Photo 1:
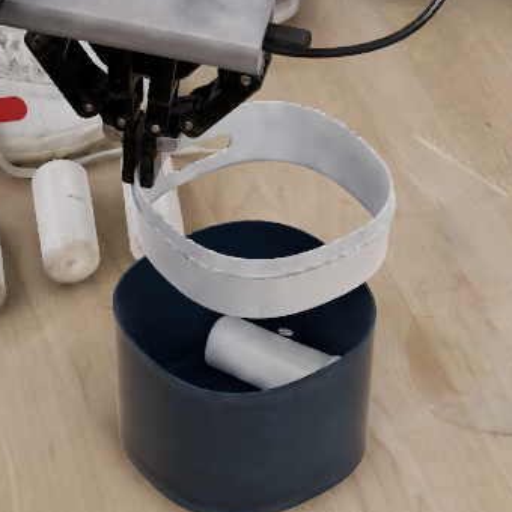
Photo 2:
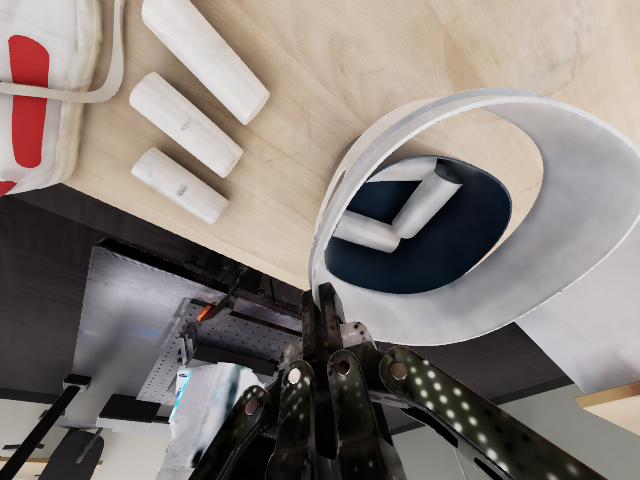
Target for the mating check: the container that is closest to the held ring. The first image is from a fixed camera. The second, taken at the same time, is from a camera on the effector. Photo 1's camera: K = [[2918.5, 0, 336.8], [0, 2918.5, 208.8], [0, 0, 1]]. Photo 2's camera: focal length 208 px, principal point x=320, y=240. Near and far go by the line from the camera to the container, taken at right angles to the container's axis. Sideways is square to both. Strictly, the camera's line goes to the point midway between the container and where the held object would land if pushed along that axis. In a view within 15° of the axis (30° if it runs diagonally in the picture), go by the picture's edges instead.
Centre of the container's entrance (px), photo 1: x=244, y=305
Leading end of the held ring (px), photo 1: x=262, y=237
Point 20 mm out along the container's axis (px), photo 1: x=244, y=277
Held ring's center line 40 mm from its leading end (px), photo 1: x=264, y=179
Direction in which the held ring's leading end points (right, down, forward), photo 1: [-0.05, 0.78, 0.63]
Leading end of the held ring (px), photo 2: x=419, y=225
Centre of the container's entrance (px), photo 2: x=410, y=245
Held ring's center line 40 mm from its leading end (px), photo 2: x=455, y=271
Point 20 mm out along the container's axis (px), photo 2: x=421, y=262
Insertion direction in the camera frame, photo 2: [-0.03, -0.60, 0.80]
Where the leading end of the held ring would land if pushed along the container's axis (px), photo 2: x=407, y=209
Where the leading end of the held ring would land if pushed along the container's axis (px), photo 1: x=261, y=265
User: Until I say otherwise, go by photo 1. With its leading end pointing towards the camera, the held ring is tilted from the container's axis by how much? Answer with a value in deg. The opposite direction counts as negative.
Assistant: 1
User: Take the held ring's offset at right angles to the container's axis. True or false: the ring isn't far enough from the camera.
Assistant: False
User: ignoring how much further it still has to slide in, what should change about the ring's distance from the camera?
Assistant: make it closer
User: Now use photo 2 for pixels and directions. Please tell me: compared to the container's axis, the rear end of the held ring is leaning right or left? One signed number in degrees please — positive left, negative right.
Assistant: -1
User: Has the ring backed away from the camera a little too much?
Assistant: No
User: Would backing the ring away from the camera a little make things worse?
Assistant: No
